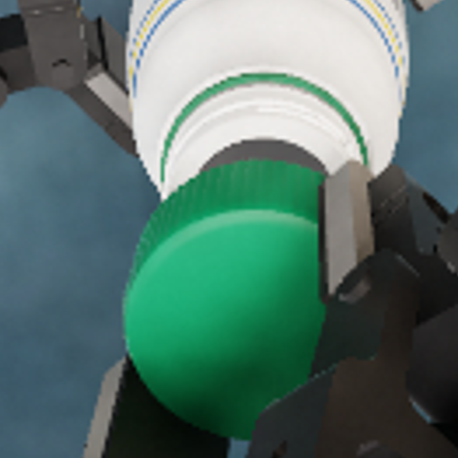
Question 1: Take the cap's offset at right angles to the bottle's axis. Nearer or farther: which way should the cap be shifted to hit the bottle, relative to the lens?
Nearer
